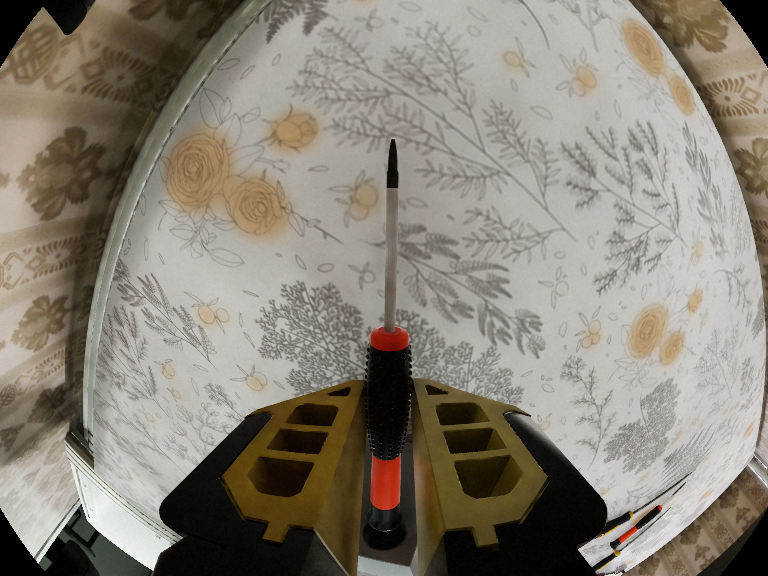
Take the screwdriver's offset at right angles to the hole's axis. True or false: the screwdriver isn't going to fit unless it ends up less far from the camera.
True

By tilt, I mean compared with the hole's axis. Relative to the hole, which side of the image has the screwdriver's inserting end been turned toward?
Left

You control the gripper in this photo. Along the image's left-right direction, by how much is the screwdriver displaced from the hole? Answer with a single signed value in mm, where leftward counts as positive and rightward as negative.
-2.4 mm

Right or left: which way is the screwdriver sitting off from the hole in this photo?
right
